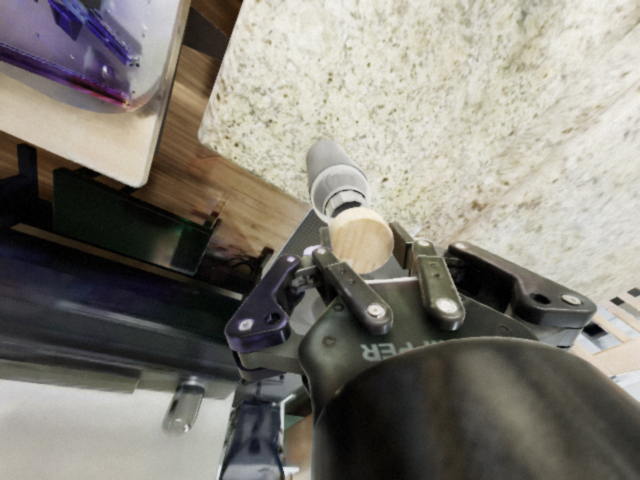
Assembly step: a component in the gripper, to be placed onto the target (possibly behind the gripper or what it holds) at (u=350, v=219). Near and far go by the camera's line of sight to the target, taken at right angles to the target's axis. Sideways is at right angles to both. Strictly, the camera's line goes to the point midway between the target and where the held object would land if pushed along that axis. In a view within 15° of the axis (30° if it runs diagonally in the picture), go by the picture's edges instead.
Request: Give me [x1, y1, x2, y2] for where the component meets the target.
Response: [280, 180, 380, 280]
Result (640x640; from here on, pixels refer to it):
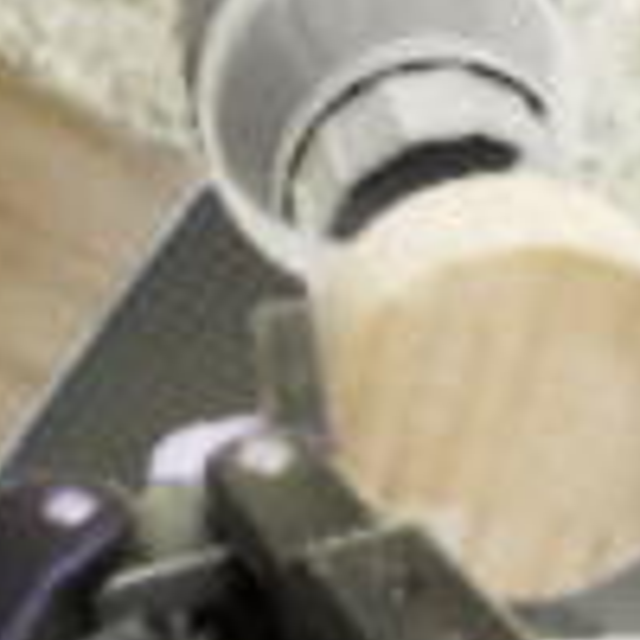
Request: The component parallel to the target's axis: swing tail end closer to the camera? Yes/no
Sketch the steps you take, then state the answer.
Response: If it were straight, the component would be seen about 36° from end-on
It's seen about 27° from end-on
Its tail end leans 36 - 27 = 9° closer to the camera, so its leading end points farther from the camera
Final answer: No
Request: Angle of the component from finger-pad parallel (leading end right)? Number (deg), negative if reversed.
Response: 0
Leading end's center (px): (488, 353)
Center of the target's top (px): (450, 255)
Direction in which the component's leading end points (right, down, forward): [-0.03, -0.43, 0.90]
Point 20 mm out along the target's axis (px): (480, 327)
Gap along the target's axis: 25.5 mm
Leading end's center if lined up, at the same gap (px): (490, 349)
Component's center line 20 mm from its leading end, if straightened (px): (526, 443)
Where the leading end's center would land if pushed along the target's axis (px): (449, 259)
